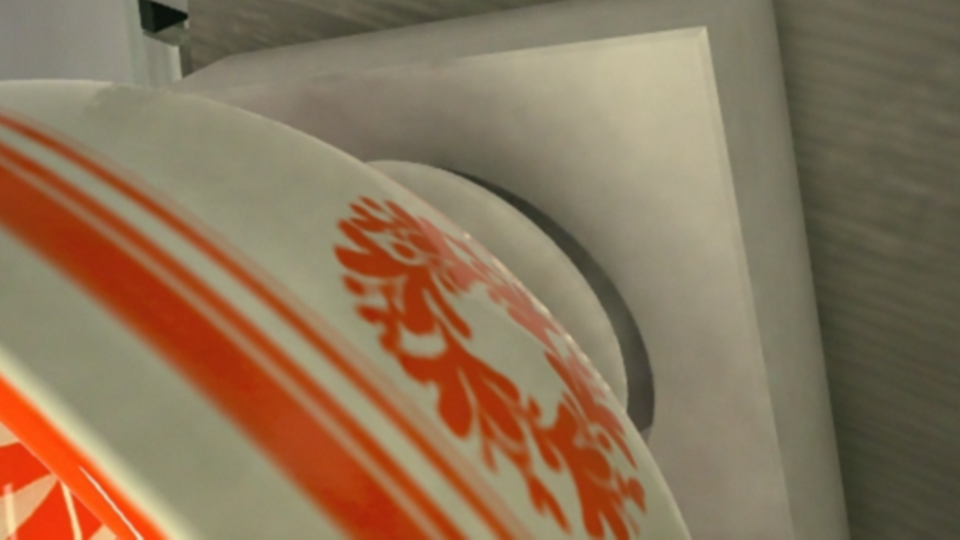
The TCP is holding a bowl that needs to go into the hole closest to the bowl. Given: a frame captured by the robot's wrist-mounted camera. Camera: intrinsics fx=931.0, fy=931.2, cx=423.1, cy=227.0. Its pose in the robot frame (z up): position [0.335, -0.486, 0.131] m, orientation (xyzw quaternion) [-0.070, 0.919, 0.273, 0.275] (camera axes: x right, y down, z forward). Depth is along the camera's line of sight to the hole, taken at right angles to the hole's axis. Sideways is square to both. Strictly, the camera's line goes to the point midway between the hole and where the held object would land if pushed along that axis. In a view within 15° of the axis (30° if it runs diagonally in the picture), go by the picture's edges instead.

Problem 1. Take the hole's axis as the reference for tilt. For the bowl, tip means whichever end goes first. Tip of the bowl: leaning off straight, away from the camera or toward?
Toward

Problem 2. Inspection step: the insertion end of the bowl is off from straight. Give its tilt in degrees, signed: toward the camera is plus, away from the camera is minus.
6°

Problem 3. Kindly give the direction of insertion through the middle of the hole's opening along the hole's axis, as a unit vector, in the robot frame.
[0.00, 0.00, -1.00]

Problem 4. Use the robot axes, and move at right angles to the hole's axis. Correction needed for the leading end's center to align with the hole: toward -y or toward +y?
+y

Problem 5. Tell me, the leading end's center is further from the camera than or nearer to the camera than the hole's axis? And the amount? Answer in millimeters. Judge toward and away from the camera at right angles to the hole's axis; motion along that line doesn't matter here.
6.0 mm nearer

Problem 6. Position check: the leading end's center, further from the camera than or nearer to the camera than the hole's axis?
Nearer

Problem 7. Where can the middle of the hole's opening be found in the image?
(465, 345)

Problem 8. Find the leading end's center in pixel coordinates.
(458, 321)

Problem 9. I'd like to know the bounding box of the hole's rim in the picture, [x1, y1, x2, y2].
[311, 166, 654, 502]

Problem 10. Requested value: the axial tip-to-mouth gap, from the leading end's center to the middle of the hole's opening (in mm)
3.2

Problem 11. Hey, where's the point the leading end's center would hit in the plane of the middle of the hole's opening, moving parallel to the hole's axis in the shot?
(470, 308)

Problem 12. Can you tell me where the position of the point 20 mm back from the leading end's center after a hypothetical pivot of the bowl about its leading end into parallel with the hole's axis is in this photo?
(366, 415)
